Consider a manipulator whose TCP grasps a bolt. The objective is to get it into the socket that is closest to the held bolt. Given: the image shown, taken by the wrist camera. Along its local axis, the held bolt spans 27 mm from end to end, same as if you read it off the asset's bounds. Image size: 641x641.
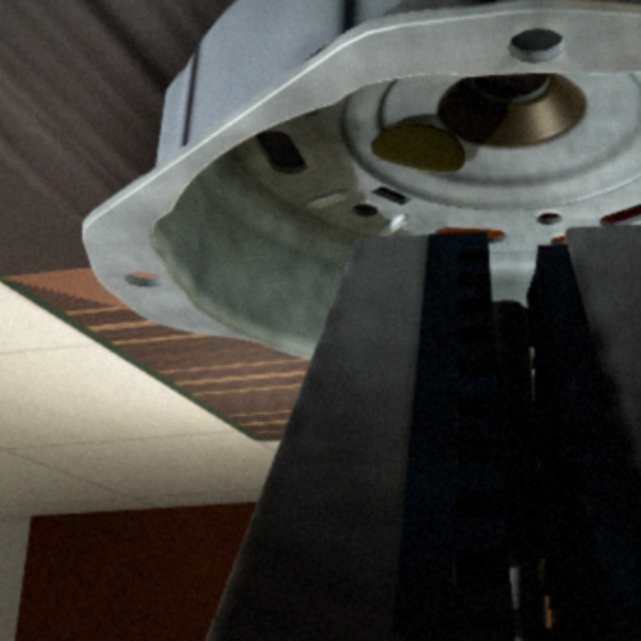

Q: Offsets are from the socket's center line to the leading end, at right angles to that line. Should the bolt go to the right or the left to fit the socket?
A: It should go to the right.
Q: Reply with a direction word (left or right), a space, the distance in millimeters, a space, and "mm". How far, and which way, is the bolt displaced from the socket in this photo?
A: left 3.6 mm
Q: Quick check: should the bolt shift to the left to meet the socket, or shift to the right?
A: It should shift to the right.
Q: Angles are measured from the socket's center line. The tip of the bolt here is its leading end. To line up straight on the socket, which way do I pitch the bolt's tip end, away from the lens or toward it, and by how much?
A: Away from the lens, 5.5°
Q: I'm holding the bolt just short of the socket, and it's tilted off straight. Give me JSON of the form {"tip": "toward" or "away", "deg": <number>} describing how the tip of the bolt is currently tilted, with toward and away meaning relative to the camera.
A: {"tip": "toward", "deg": 5.5}
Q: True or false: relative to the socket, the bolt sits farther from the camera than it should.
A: True
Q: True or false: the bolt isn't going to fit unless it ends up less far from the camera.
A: True
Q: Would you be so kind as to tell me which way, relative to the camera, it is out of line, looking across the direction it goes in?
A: Away from the camera
